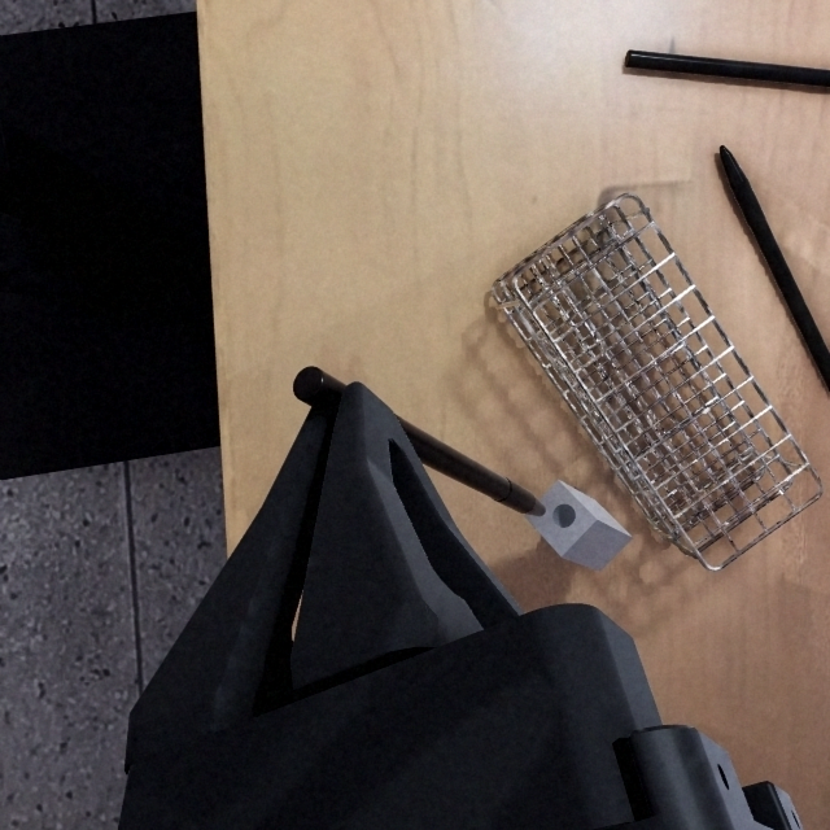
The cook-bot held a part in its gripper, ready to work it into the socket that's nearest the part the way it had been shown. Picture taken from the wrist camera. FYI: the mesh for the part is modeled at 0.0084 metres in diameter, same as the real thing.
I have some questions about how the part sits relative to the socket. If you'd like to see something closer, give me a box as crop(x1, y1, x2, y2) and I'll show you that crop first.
crop(500, 450, 630, 580)
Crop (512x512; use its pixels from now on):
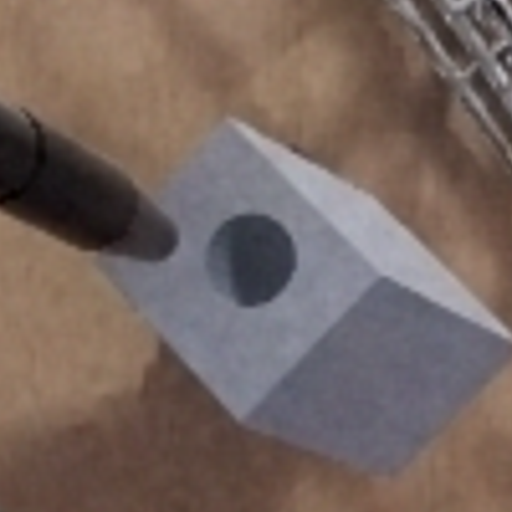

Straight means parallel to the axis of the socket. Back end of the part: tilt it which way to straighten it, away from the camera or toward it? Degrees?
Away from the camera, 4°

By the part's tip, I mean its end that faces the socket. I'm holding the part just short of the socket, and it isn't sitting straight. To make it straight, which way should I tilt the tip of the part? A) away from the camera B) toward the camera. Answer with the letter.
B

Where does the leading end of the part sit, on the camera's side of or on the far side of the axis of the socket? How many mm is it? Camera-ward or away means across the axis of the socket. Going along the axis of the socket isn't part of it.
Camera's side, 5 mm

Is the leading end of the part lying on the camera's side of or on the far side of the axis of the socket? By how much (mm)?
Camera's side, 5 mm

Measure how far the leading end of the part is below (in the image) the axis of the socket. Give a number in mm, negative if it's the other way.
2

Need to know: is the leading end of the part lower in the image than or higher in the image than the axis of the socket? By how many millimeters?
Lower, 2 mm

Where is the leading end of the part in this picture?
(169, 246)

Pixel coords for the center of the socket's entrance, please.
(250, 259)

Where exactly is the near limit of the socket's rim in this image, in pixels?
(291, 278)

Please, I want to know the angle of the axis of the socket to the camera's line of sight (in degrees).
25°

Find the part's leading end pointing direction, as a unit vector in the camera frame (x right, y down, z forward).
[0.48, 0.29, 0.83]

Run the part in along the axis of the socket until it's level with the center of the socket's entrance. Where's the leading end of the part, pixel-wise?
(284, 298)

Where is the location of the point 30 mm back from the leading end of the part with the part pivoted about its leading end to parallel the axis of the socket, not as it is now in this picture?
(22, 178)
